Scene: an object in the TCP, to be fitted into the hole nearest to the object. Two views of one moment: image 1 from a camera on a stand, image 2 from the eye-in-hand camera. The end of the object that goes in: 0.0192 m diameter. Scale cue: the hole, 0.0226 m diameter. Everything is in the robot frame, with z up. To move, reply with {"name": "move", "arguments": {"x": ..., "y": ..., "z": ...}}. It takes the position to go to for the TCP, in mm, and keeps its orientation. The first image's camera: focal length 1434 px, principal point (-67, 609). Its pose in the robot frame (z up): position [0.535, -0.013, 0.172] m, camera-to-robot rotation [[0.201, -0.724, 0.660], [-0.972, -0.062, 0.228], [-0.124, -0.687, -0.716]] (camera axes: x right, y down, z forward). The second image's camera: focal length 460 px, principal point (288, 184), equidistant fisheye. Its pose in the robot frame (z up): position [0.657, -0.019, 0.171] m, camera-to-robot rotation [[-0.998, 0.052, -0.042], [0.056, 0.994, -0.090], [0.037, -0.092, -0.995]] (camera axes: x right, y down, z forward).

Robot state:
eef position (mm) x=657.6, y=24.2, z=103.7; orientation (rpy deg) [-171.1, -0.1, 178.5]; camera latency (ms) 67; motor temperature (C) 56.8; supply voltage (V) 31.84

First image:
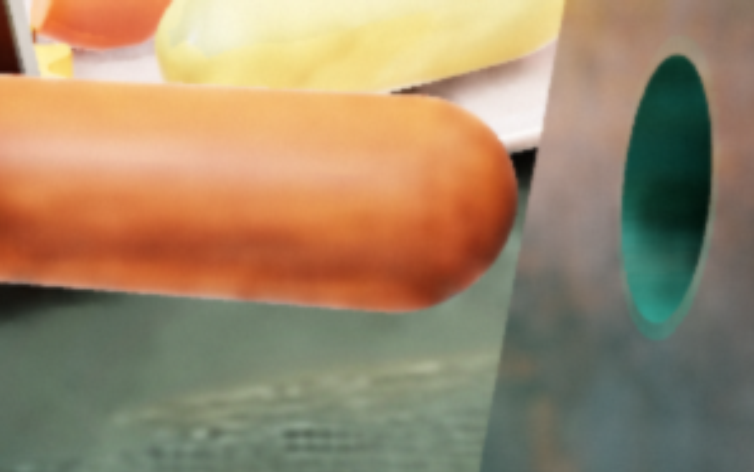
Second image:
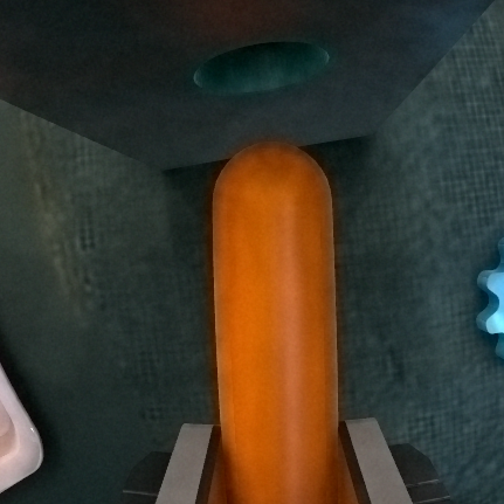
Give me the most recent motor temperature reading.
56.8 C
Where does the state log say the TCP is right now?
x=657.6, y=24.2, z=103.7
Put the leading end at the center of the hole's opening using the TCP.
{"name": "move", "arguments": {"x": 658.5, "y": 12.3, "z": 105.3}}
